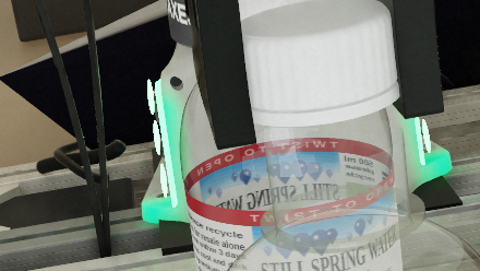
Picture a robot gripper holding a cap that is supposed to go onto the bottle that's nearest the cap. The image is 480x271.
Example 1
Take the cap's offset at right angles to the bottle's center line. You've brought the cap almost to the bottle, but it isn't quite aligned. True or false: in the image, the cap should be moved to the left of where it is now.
False
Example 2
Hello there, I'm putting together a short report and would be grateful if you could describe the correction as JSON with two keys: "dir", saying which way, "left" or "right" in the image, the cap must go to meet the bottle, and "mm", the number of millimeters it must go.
{"dir": "right", "mm": 1.8}
